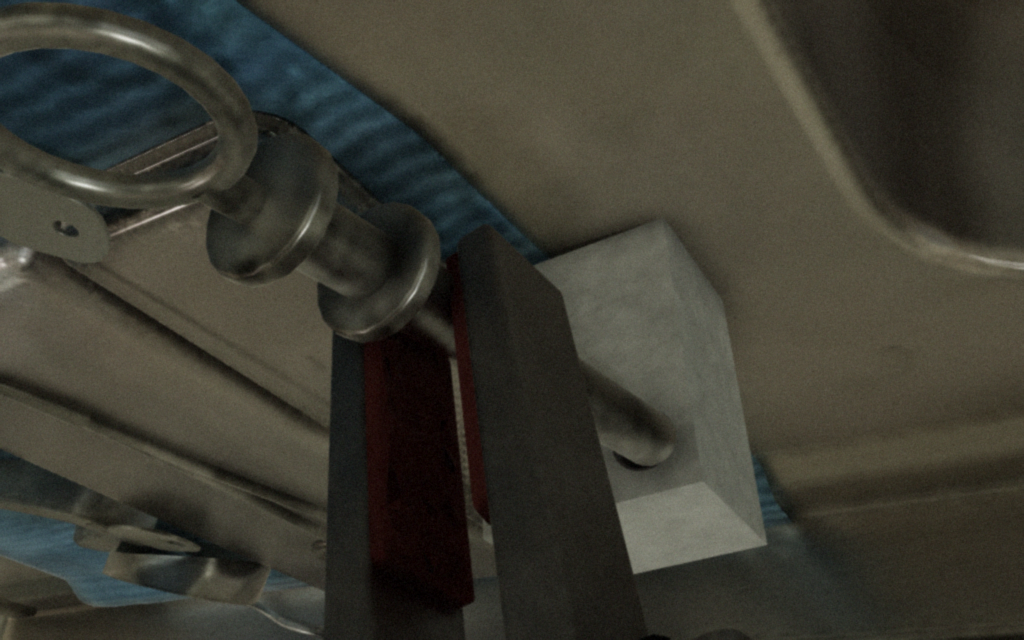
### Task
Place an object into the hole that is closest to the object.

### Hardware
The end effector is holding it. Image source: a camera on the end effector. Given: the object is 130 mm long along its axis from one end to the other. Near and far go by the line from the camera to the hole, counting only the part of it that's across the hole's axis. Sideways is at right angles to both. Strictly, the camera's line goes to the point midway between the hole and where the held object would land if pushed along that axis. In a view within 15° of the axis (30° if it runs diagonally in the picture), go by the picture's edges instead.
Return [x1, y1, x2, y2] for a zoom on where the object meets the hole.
[580, 360, 770, 550]
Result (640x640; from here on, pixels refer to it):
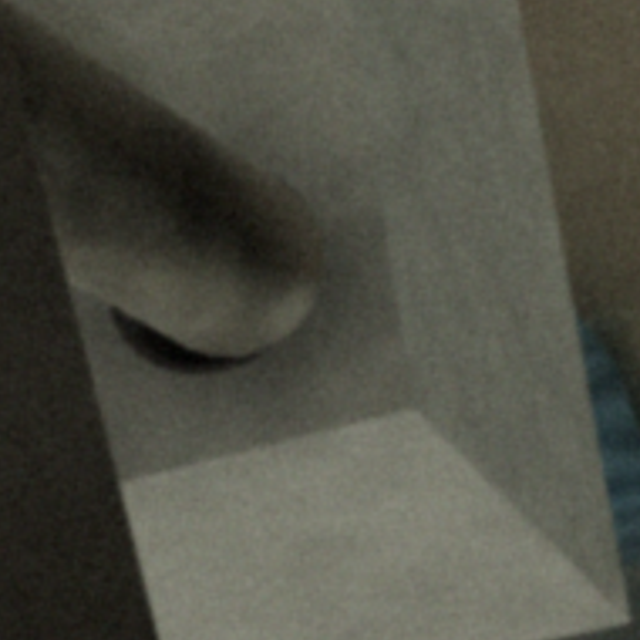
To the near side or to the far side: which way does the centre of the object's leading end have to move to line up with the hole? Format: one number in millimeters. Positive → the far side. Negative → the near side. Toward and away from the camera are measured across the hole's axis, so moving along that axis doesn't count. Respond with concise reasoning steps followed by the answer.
Leading end at (250, 274), hole at (212, 268)
Gap along the axis ≈ 4.9 mm
Pushed straight in, it lands at (285, 308)
Its miss has a component of 79.9 px to the near side
Scale that way ≈ 15.68 px/mm
Offset = 79.9 / 15.68 = 5.1 mm
So: 5.1
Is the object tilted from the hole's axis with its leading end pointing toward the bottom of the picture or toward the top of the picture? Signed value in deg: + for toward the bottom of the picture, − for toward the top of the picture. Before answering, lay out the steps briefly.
Leading end at (250, 274)
20 mm back along its center line: (63, 163)
If it were straight, that would be at (90, 119)
The difference has a component of 51.0 px toward the bottom of the picture
At about 20.41 px/mm, that's 51.0 / 20.41 = 2.5 mm
Its tail end leans asin(2.5 / 20) = 7° that way, so its leading end points toward the top of the picture
So: -7
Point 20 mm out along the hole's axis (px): (56, 119)
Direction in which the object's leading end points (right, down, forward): [0.56, 0.36, 0.75]
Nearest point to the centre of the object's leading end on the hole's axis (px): (176, 234)
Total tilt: 7 deg
